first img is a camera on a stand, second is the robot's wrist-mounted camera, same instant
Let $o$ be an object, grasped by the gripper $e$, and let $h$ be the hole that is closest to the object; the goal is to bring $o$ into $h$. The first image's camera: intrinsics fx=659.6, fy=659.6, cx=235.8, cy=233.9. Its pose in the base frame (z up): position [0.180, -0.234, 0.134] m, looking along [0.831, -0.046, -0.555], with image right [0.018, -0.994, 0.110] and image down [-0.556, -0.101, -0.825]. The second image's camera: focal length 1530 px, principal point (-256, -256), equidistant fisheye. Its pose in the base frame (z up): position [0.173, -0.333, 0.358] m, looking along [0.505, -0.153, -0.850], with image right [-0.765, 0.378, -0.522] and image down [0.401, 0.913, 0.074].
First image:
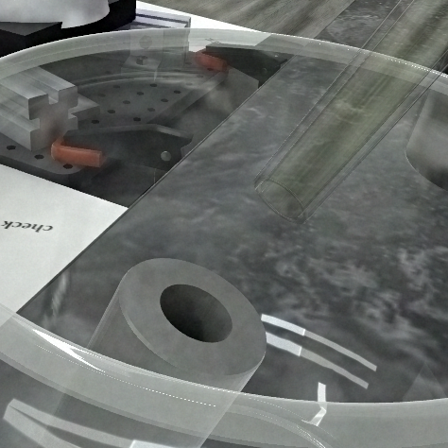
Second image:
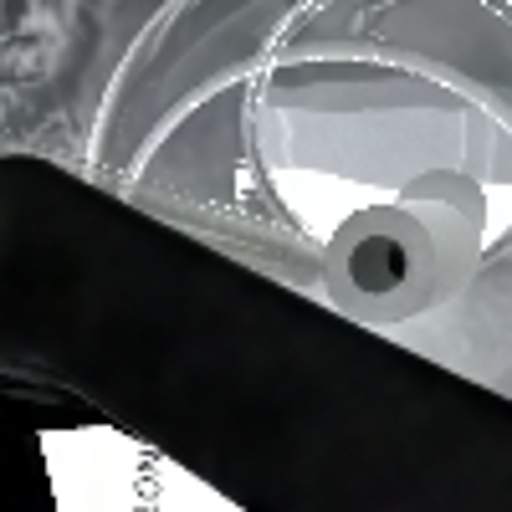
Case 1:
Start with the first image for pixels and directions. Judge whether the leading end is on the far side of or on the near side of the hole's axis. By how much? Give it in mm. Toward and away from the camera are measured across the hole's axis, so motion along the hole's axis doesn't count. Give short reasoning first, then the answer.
The first image: leading end at (280, 200), hole at (196, 312)
The second image: leading end at (304, 260), hole at (377, 264)
Let g be the gap along the axis, d the offset away from the first image's camera, and s the offset to the right in the first image
s ≈ 1.8 mm
In the first image it looks 20.8 mm out along the axis: 0.8 g + 0.59 d - 0.01 s = 20.8
In the second image it looks 13.8 mm out along the axis: 0.29 g + 0.94 d - 0.19 s = 13.8
Solving: g = 19.3 mm, d = 9.1 mm
=> 9.1 mm to the far side
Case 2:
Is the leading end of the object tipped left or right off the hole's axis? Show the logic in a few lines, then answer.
Leading end at (280, 200)
30 mm back along its center line: (420, 37)
If it were straight, that would be at (394, 19)
The difference has a component of 31.6 px right
At about 7.81 px/mm, that's 31.6 / 7.81 = 4.0 mm
Its rear end leans asin(4.0 / 30) = 8° that way, so its leading end points left
=> left
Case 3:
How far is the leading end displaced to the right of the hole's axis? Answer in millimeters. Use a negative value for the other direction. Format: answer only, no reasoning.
+1.8
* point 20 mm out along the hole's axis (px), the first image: (258, 211)
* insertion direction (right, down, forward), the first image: [-0.45, 0.75, 0.48]
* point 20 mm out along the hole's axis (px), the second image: (348, 270)
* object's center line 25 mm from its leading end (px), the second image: (260, 248)
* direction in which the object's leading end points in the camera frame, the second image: [0.62, 0.37, 0.69]
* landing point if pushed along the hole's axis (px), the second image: (335, 255)
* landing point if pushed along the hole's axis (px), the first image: (224, 289)
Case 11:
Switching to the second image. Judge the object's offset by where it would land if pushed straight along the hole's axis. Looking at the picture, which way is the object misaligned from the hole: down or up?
Up
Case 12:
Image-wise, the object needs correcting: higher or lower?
Lower
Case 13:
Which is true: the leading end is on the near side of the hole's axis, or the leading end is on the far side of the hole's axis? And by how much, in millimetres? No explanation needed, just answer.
8.8 mm to the far side
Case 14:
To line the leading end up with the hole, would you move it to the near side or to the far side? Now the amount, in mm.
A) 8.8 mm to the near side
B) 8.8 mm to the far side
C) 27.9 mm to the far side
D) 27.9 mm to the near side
A
